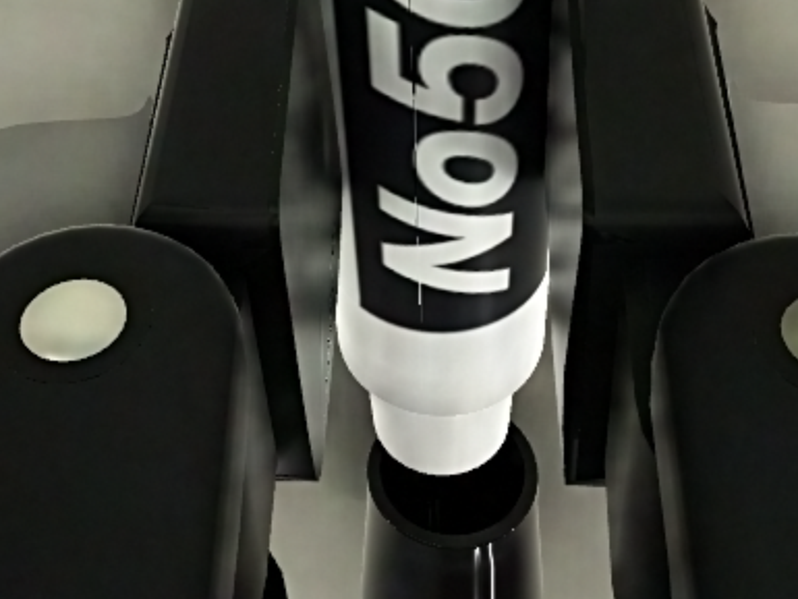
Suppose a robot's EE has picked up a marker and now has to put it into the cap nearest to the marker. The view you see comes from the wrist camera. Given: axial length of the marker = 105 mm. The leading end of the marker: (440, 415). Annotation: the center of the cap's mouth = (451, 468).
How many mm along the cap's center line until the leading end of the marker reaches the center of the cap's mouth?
6.3 mm
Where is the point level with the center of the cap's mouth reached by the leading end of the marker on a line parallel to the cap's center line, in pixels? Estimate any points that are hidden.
(441, 453)
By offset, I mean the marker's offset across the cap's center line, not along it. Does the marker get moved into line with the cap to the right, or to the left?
right
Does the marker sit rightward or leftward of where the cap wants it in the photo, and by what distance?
Leftward, 1.0 mm
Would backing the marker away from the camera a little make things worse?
Yes
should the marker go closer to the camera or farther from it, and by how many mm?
closer to the camera, 1.5 mm
